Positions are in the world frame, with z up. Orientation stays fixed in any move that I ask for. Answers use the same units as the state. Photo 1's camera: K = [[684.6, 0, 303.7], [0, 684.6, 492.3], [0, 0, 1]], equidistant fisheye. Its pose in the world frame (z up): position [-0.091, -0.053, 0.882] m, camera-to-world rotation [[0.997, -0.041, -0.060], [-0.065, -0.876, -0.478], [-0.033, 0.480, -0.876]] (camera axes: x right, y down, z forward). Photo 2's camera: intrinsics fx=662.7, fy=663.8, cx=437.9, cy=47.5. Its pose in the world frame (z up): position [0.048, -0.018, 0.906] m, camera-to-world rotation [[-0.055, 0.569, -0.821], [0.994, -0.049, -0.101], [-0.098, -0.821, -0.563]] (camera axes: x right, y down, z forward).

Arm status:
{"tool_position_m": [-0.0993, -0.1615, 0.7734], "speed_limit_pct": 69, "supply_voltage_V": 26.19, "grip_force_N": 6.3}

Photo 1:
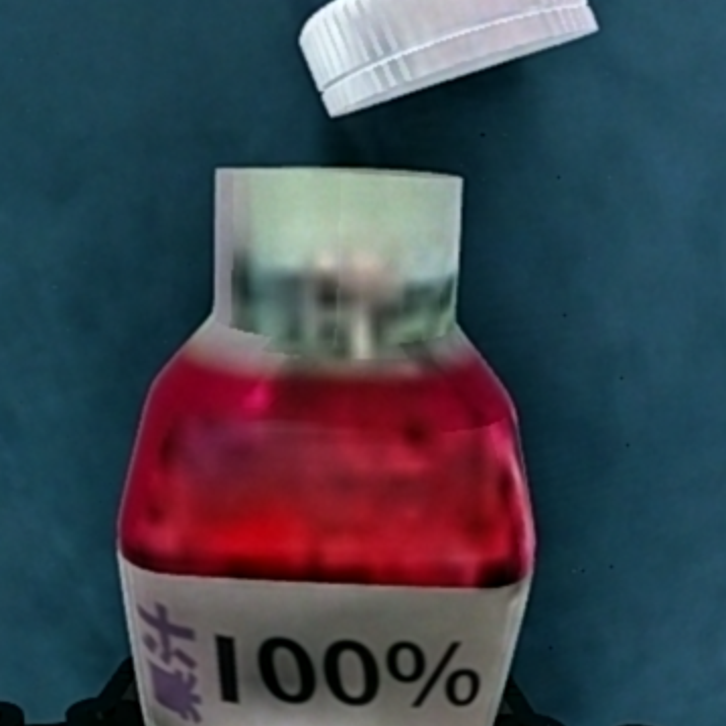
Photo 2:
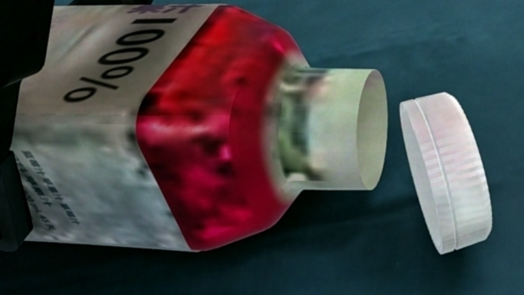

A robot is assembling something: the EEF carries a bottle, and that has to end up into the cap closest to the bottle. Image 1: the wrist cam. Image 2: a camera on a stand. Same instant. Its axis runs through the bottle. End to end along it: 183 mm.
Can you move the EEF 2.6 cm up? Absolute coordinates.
[-0.0993, -0.1615, 0.7994]
